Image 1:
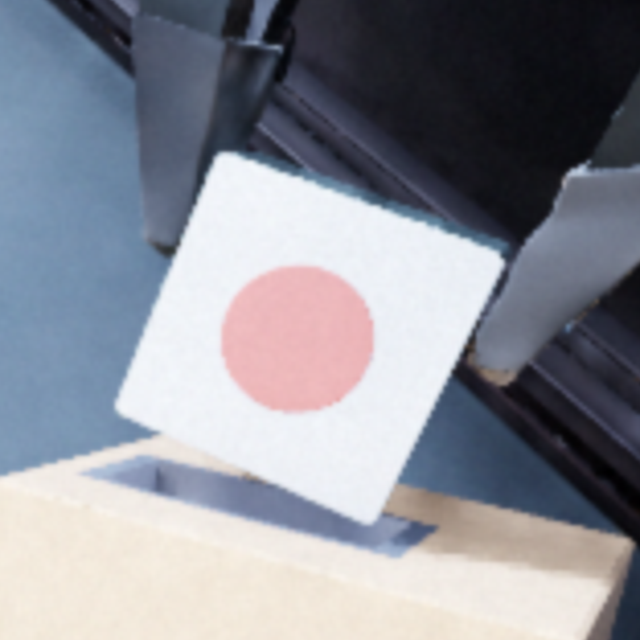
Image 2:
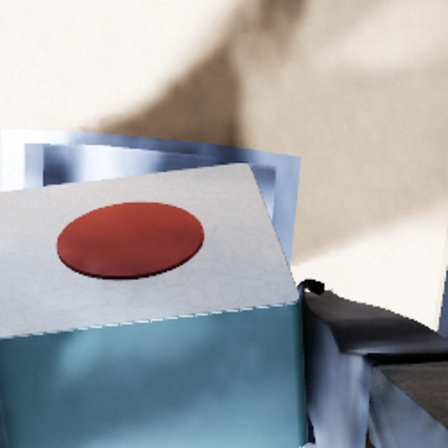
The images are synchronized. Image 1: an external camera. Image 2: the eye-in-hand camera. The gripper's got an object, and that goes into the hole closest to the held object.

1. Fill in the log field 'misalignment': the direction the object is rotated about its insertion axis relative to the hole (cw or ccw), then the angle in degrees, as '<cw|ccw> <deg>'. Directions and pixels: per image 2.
ccw 8
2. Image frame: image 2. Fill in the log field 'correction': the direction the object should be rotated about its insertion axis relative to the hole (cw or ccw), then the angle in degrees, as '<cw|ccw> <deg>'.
cw 8
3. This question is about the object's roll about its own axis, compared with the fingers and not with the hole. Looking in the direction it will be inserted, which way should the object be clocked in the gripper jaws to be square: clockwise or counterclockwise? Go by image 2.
Clockwise
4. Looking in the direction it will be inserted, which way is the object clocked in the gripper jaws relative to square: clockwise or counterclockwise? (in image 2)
Counterclockwise
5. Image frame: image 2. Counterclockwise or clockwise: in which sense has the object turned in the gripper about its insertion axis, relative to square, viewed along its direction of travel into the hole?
Counterclockwise
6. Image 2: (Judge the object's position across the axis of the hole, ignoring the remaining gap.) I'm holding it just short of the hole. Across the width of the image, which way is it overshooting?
To the left.
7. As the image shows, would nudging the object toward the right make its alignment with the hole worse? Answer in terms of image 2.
No
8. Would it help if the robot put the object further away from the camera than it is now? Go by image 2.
No
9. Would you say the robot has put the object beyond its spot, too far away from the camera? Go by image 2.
Yes
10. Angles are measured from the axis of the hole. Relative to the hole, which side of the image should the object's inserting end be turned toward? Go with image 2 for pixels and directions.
Right
